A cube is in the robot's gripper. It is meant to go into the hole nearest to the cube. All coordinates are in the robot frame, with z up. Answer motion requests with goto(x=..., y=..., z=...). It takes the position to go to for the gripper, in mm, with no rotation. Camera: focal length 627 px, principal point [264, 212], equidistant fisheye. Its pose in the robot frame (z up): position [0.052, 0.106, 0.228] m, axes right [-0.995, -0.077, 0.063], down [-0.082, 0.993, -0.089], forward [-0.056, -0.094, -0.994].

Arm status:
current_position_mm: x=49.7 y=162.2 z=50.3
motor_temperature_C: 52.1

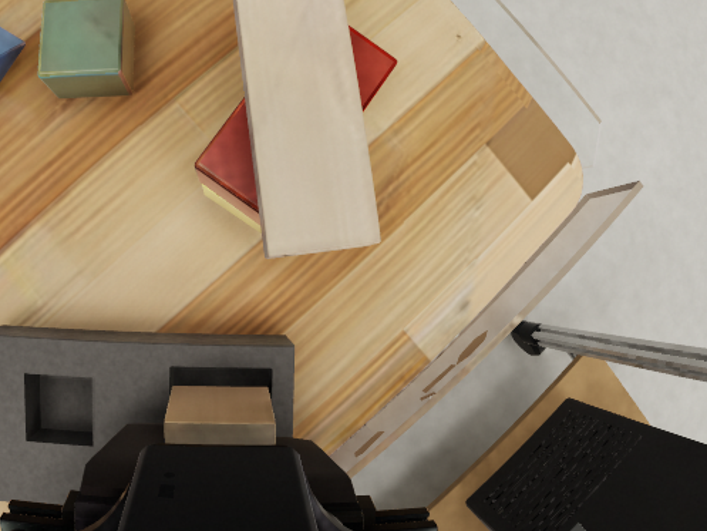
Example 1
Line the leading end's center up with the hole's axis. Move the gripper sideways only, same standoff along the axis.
goto(x=49.7, y=159.1, z=50.3)
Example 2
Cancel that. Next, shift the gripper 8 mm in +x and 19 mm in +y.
goto(x=57.7, y=181.2, z=50.3)
